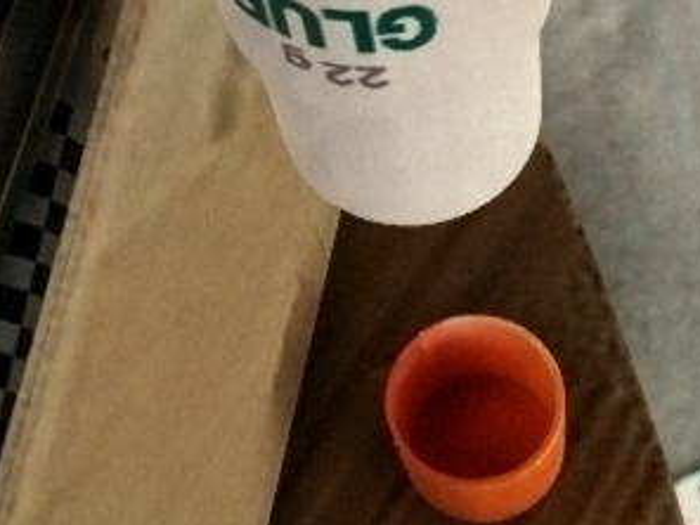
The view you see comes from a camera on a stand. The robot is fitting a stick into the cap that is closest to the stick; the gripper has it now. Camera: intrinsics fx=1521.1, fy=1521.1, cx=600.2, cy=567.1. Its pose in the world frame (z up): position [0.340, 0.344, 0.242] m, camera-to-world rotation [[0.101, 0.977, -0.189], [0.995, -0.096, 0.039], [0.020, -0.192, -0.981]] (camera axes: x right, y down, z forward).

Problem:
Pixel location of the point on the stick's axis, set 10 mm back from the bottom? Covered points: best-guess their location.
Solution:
[399, 41]
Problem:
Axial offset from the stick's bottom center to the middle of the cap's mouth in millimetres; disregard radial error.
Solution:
86.8 mm
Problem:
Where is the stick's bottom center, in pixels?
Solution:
[411, 108]
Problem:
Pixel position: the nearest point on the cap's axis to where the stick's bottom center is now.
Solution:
[415, 109]
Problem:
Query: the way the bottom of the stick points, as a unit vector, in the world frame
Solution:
[0.08, -0.01, -1.00]
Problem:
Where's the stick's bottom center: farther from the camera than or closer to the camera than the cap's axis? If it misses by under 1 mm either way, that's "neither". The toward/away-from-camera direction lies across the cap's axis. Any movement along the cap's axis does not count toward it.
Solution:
neither
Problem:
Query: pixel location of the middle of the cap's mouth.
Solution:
[474, 399]
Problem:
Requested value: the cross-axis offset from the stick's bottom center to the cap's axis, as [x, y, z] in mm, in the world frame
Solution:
[0.2, 0.3, 0.0]
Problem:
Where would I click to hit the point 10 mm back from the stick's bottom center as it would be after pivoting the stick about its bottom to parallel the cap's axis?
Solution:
[399, 50]
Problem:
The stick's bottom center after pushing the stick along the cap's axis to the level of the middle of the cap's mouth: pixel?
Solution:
[472, 398]
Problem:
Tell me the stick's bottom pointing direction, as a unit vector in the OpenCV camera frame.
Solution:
[-0.02, 0.27, 0.96]
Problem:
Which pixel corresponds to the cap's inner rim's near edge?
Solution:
[490, 478]
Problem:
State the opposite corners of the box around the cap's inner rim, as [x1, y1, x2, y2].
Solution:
[391, 321, 556, 479]
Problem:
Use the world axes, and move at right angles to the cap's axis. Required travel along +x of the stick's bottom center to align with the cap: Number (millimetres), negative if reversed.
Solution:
0.2
